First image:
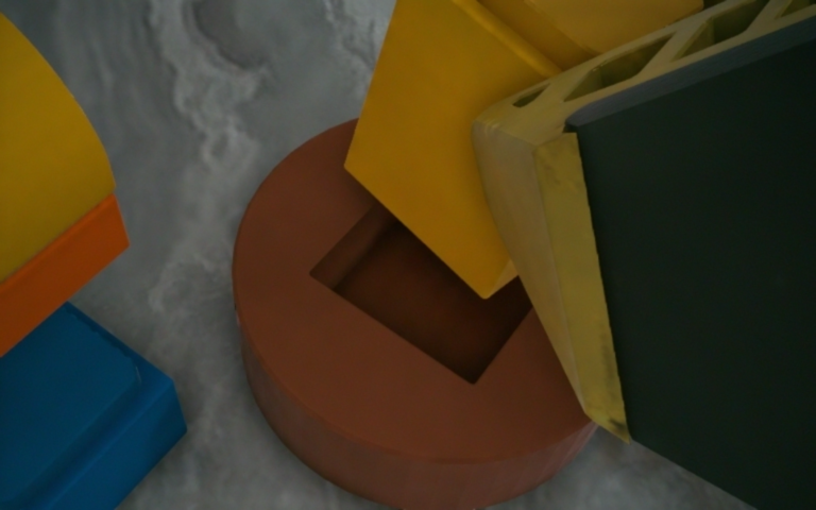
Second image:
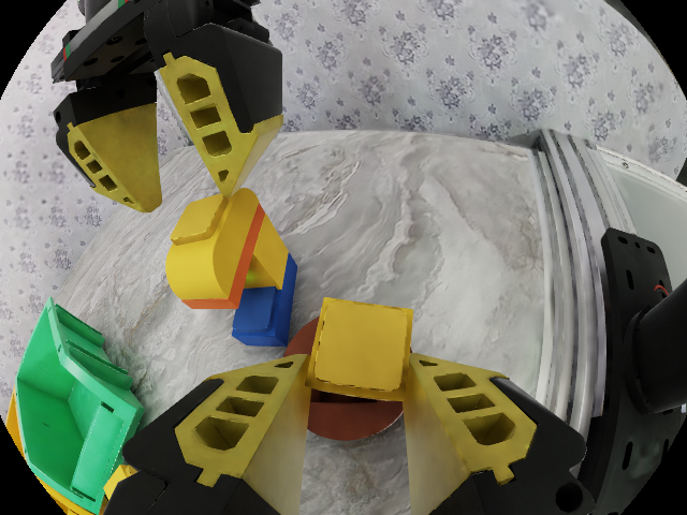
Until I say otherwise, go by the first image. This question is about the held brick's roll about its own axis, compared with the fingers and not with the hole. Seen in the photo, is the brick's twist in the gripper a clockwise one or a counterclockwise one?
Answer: It's a clockwise twist.
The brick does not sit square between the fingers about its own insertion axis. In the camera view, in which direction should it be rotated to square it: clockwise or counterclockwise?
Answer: Counterclockwise
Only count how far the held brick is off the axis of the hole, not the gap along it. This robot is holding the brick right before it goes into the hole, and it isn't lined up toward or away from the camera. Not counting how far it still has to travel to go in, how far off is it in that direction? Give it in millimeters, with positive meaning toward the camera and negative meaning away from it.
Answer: -9.1 mm
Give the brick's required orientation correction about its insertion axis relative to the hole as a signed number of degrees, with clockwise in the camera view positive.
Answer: -10°
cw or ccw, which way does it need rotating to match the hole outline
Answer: ccw
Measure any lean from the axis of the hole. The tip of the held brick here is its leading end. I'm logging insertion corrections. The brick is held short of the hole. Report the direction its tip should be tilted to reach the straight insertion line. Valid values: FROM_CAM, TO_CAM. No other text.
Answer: FROM_CAM
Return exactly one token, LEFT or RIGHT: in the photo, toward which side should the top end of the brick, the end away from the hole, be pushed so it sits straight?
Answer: LEFT
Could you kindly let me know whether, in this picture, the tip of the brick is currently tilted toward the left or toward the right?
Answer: The tip is tilted toward the left.
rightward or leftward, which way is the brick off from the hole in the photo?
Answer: rightward
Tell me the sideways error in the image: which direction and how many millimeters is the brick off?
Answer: Right, 2.2 mm
